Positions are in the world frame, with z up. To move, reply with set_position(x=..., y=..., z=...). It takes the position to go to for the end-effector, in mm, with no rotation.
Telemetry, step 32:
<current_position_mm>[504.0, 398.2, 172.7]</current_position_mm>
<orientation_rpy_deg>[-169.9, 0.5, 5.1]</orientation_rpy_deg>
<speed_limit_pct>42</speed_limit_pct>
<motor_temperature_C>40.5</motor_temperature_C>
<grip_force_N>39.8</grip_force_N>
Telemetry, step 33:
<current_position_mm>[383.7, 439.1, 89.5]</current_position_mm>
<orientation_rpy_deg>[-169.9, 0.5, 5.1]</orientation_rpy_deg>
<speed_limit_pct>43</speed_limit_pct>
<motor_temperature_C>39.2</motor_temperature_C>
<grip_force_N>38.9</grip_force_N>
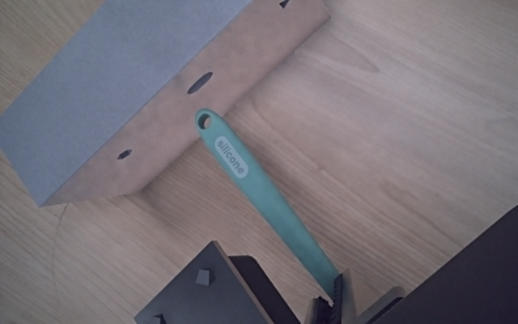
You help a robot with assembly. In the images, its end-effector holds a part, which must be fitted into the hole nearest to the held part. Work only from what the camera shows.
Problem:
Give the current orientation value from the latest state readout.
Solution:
[-169.9, 0.5, 5.1]
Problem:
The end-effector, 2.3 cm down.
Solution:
set_position(x=383.7, y=439.1, z=66.5)
